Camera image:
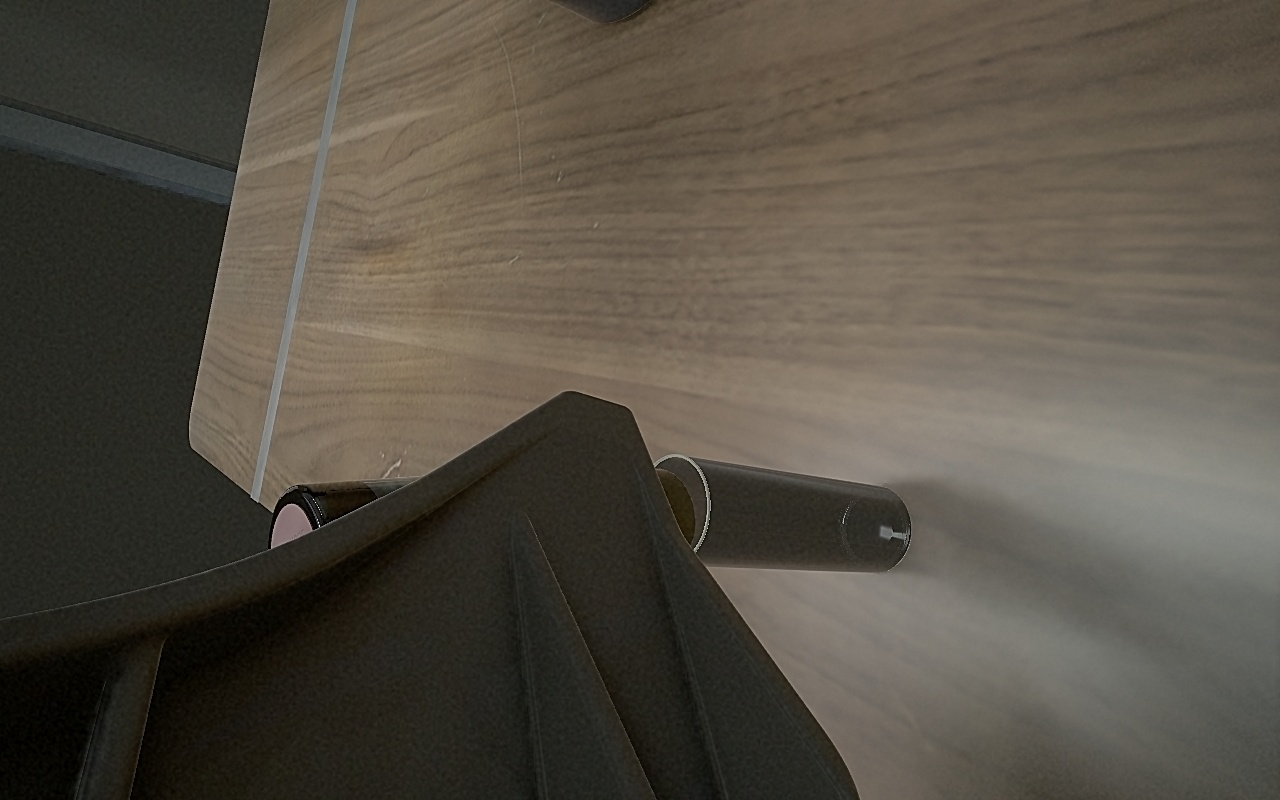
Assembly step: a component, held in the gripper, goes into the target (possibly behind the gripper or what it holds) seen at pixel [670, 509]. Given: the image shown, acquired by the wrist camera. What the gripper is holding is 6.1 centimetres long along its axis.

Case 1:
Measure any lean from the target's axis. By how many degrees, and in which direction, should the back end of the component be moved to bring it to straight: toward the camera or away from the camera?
4.3°, away from the camera
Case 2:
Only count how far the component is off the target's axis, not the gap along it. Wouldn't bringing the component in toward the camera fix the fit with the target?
No
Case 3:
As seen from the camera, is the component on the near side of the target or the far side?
near
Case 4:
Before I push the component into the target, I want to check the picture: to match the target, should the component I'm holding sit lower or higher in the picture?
higher
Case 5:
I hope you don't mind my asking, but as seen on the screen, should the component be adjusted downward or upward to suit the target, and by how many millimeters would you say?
Upward, 1 mm
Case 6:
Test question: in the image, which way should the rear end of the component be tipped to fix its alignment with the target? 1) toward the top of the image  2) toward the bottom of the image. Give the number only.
1
